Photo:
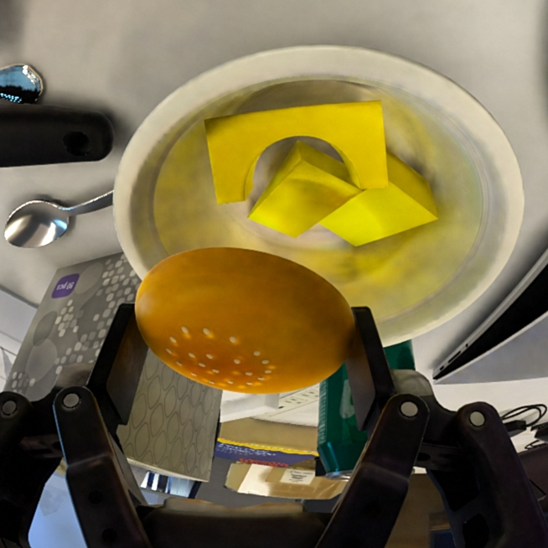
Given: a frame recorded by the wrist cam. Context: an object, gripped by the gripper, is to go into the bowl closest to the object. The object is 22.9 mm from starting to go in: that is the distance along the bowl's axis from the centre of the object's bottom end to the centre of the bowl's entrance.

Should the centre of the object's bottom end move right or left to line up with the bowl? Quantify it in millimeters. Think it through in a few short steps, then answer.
Leading end at (244,322), bowl at (320,261)
Gap along the axis ≈ 22.9 mm
Pushed straight in, it lands at (252,270)
Its miss has a component of 67.6 px left
Scale that way ≈ 2.69 px/mm
Offset = 67.6 / 2.69 = 25.1 mm
Answer: 25.1 mm right

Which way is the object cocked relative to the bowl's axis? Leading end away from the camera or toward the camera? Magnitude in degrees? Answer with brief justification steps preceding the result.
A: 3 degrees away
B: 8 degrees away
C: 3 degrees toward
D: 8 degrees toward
If it were straight, the object would be seen about 61° from end-on
It's seen about 58° from end-on
Its tail end leans 61 - 58 = 3° toward the camera, so its leading end points away from the camera
Answer: A

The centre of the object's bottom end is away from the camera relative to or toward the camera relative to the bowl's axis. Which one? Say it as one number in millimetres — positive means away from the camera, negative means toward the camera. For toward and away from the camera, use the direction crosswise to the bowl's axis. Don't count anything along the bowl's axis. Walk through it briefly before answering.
Leading end at (244,322), bowl at (320,261)
Gap along the axis ≈ 22.9 mm
Pushed straight in, it lands at (252,270)
Its miss has a component of 12.8 px away from the camera
Scale that way ≈ 1.69 px/mm
Offset = 12.8 / 1.69 = 7.6 mm
Answer: 7.6

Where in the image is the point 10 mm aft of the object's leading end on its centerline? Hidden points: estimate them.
(240,347)

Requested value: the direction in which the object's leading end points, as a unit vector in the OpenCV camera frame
[0.10, -0.69, 0.72]

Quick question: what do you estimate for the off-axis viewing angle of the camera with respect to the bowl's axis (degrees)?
50

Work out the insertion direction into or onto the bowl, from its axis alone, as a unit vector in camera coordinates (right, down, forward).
[0.10, -0.72, 0.68]

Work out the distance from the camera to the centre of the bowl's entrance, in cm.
13.0 cm

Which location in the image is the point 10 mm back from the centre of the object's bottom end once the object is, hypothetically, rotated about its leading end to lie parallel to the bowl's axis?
(240,348)

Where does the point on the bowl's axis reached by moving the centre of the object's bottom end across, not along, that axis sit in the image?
(320,316)
